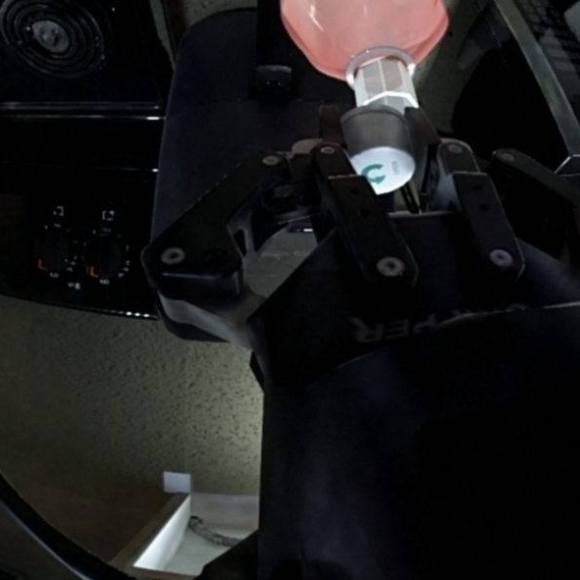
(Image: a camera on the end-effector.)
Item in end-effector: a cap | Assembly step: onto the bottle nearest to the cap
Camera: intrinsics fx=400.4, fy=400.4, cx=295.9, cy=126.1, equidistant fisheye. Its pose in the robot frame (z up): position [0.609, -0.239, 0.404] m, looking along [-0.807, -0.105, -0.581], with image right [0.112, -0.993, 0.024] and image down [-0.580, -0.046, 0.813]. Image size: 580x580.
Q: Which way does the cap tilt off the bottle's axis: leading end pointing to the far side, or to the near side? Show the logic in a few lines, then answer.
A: If it were straight, the cap would be seen about 56° from end-on
It's seen about 47° from end-on
Its tail end leans 56 - 47 = 9° to the near side, so its leading end points to the far side
Answer: Far side
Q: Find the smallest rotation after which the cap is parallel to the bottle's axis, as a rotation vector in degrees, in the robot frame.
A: [2, -9, 0]
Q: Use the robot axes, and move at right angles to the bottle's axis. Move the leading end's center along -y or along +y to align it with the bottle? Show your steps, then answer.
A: Move right ≈ 8.8 mm, along [0.38, -0.93, 0.00]
Move to the far side ≈ -3.2 mm, along [-0.93, -0.38, 0.00]
y: 8.8 × -0.93 + -3.2 × -0.38 = -7.0 mm
Answer: -y
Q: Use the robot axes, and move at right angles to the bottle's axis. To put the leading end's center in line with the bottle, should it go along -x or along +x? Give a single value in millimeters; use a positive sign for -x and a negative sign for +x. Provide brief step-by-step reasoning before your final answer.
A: Move right ≈ 8.8 mm, along [0.38, -0.93, 0.00]
Move to the far side ≈ -3.2 mm, along [-0.93, -0.38, 0.00]
x: 8.8 × 0.38 + -3.2 × -0.93 = 6.3 mm
Answer: -6.3
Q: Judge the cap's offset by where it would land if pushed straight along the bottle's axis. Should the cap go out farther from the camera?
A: No
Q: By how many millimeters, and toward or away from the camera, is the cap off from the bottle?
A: 3.2 mm away from the camera.
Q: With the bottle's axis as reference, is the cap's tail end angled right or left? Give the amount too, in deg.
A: 1 degree right
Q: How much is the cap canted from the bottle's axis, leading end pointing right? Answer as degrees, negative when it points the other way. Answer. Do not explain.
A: -1
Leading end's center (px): (371, 130)
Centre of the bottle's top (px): (388, 111)
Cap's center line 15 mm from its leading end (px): (376, 156)
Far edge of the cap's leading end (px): (376, 153)
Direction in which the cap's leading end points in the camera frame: [0.00, -0.71, 0.71]
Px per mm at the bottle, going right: 2.3
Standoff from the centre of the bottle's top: 5.9 mm
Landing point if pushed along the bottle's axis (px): (369, 119)
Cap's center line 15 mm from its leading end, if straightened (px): (375, 160)
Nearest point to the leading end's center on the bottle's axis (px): (390, 122)
